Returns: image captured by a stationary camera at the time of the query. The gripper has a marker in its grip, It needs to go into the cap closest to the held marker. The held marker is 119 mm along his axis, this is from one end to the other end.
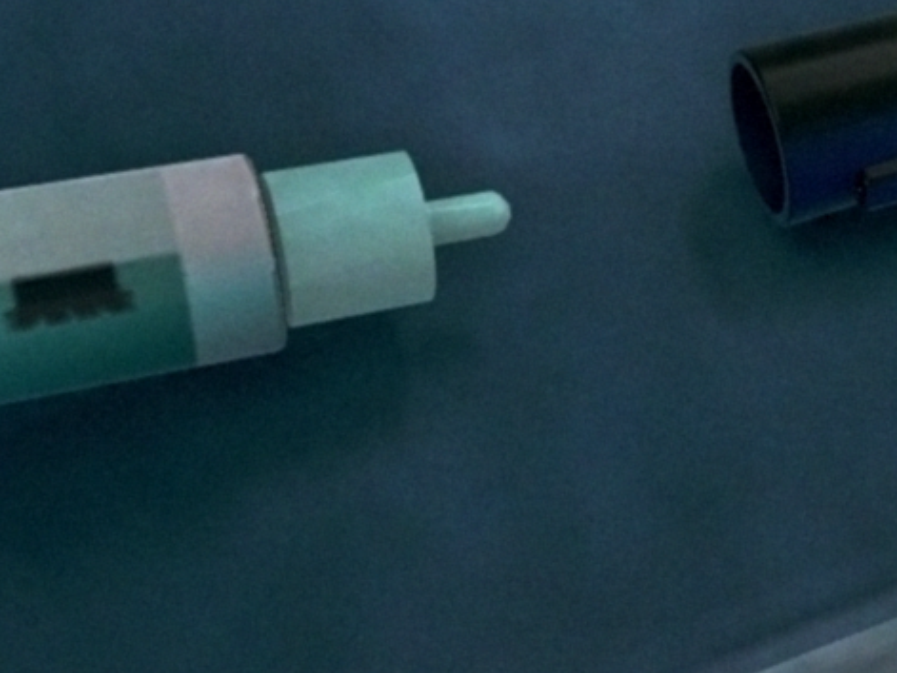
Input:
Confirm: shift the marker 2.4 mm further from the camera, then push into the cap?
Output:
No. Swing the marker's rear end 6° toward the bottom of the picture and 7° further from the camera, pivoting on its leading end. Then make that move, and guide it straight in.
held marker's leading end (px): (509, 209)
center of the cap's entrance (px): (757, 138)
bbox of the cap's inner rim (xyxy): [730, 62, 785, 213]
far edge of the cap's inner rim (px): (740, 143)
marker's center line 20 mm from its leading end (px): (264, 252)
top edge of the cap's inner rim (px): (736, 61)
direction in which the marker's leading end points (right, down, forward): [0.91, -0.18, 0.38]
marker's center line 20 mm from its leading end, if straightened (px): (269, 276)
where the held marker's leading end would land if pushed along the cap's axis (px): (764, 139)
